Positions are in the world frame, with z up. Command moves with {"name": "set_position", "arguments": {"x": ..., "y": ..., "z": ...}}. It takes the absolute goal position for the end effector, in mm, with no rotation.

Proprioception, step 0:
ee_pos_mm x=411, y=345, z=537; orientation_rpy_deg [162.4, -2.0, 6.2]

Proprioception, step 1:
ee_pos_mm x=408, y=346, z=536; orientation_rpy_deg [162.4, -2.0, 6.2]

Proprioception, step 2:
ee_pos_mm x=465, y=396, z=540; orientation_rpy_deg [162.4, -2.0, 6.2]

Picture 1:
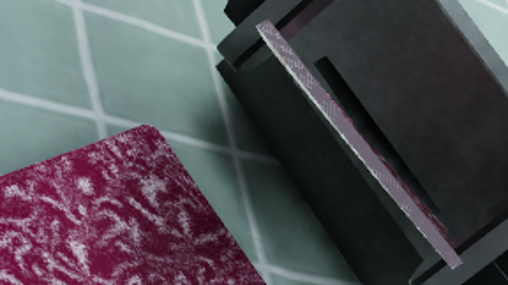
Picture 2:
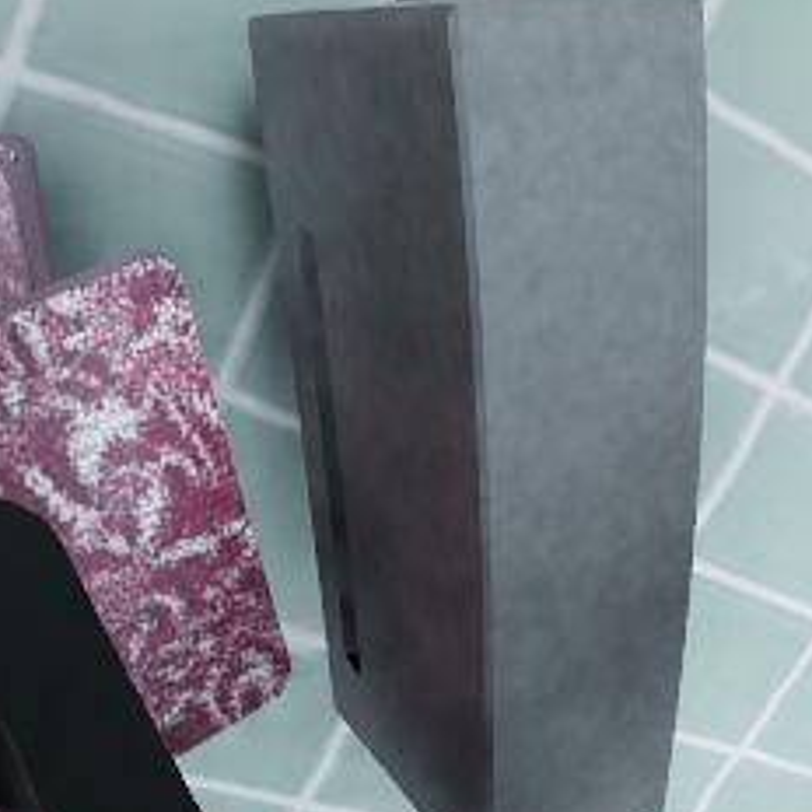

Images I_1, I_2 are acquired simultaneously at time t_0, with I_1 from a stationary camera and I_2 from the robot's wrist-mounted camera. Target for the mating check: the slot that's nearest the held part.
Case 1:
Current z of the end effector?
540 mm
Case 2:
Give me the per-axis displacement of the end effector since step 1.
x=57, y=50, z=4
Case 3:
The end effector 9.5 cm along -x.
{"name": "set_position", "arguments": {"x": 370, "y": 396, "z": 540}}
